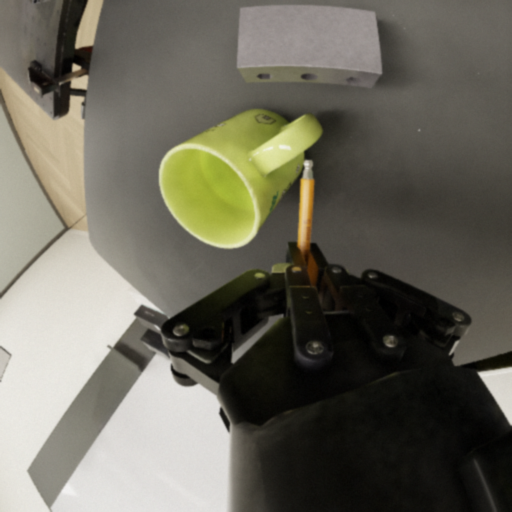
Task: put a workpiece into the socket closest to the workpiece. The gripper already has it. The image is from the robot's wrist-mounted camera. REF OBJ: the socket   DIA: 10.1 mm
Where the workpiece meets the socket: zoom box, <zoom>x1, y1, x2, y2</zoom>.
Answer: <zoom>200, 30, 410, 240</zoom>
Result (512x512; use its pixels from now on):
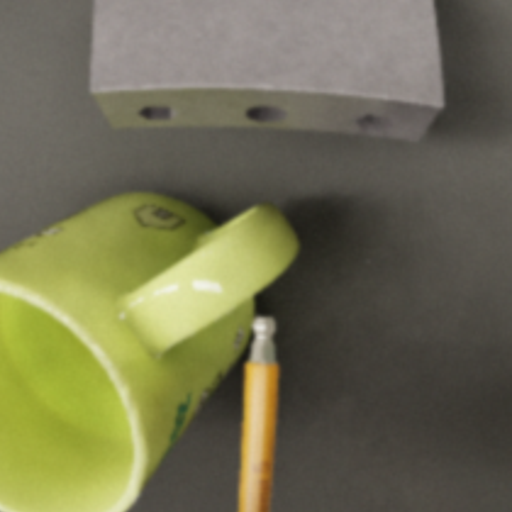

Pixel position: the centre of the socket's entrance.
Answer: [266, 114]

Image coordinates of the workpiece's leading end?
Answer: [264, 316]

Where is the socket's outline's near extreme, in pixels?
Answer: [266, 106]

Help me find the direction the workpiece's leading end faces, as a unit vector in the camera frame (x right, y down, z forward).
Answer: [0.00, -0.93, -0.37]

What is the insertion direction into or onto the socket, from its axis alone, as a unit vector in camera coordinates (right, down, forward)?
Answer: [0.02, -0.96, -0.27]

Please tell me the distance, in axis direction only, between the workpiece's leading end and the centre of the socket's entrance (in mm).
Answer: 51.1 mm

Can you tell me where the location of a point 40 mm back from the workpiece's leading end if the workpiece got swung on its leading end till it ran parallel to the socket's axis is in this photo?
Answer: [256, 484]

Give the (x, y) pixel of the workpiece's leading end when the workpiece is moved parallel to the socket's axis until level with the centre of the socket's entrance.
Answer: [266, 116]

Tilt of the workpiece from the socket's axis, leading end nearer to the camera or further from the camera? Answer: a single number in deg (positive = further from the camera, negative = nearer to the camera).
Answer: -6
